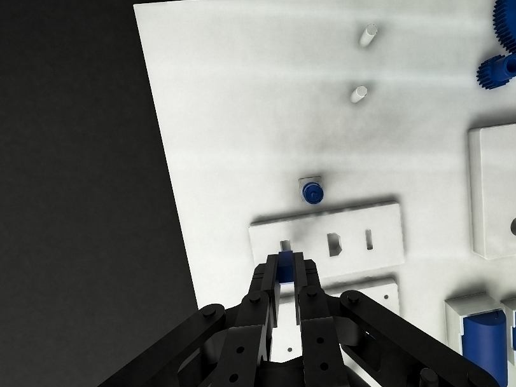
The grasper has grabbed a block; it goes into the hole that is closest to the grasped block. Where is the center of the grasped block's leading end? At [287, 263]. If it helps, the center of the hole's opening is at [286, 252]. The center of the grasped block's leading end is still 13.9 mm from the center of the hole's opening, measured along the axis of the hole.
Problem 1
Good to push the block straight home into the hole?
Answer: No. Tilt the block's tail end 12° further from the camera, pivoting on its leading end. Roll it 4° anticlockwise, as seen from its tail end. Shift the block 0.7 mm to the left and 1.8 mm nearer to the camera. Then slide it straight in.
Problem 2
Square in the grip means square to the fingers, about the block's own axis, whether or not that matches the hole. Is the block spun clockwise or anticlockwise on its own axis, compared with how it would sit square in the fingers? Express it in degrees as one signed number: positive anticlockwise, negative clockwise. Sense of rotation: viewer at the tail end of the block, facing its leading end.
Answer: 1
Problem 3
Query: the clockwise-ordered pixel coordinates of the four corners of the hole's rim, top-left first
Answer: [279, 241], [289, 239], [293, 263], [283, 265]
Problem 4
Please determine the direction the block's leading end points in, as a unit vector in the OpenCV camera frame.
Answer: [-0.09, 0.09, 0.99]
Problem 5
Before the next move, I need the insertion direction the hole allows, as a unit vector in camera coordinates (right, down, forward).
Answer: [-0.10, -0.12, 0.99]
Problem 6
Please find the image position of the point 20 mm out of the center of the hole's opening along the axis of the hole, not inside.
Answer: [285, 264]
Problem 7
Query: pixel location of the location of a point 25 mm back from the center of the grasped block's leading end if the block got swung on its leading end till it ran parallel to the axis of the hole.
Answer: [286, 282]
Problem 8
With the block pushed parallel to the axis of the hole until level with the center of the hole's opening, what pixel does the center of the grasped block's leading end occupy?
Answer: [287, 255]
